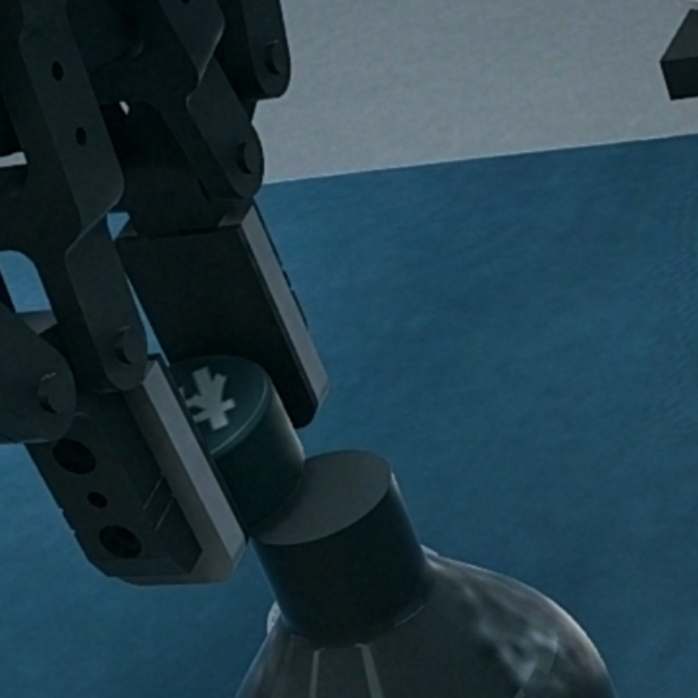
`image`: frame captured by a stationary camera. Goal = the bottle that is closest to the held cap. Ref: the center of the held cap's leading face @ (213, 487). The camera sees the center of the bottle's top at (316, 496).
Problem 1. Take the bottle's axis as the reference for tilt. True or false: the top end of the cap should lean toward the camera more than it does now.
False
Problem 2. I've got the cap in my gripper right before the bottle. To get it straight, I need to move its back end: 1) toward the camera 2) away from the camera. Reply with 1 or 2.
2
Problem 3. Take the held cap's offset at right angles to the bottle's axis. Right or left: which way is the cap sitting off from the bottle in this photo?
left
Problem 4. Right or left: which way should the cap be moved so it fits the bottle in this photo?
right
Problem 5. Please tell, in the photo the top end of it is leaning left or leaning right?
left
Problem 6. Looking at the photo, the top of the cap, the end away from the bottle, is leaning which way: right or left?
left
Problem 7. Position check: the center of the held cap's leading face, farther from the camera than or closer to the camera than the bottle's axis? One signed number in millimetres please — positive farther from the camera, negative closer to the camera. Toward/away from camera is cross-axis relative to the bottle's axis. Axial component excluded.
+9.2
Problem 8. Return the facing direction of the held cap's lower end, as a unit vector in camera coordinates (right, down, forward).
[0.32, 0.77, 0.56]
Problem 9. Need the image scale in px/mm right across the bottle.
6.6
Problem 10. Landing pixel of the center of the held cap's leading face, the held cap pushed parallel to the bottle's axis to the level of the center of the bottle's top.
(221, 504)
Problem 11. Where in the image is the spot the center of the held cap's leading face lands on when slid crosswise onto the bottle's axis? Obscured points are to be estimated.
(308, 478)
